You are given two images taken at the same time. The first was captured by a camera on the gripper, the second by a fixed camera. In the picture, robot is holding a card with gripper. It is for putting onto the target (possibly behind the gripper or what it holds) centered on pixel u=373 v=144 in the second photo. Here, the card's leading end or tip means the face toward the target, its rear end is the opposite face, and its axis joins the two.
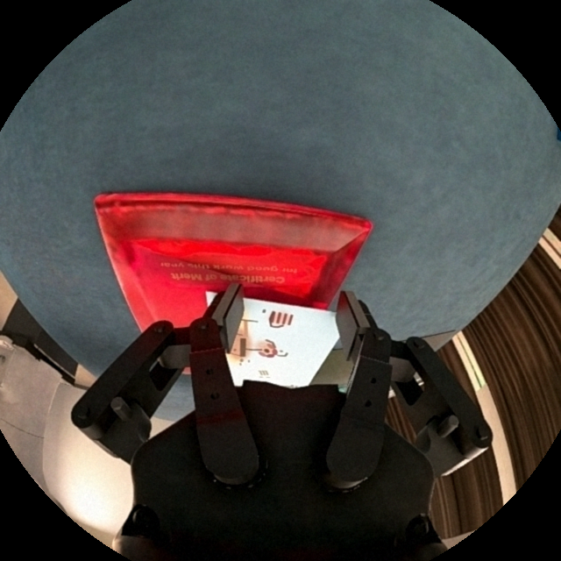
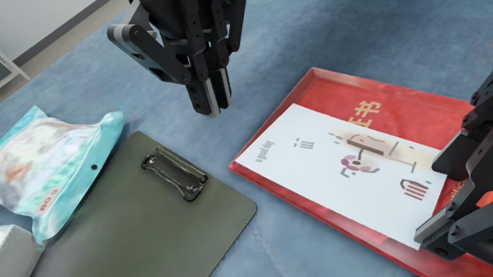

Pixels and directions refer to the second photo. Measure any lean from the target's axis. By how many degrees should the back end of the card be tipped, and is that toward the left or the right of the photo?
8.1°, toward the left.

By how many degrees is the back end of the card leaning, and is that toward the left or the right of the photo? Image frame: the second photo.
8.1°, toward the right.

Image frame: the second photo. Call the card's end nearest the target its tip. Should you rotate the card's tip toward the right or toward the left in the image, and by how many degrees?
Toward the right, 8.1°

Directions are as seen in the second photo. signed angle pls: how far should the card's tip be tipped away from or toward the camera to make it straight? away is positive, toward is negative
+9.8°

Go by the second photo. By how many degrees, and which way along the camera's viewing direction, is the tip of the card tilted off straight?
9.8° toward the camera

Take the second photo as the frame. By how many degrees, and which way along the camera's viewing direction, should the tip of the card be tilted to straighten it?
9.8° away from the camera

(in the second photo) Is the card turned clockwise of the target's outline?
No.

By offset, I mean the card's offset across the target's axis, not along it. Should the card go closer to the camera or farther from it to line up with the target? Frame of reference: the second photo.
Farther

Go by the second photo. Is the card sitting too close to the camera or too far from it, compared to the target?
Too close

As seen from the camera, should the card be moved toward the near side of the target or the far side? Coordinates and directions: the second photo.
far

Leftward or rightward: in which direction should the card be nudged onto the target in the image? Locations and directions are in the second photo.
Rightward

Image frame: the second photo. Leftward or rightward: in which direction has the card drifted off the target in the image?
Leftward
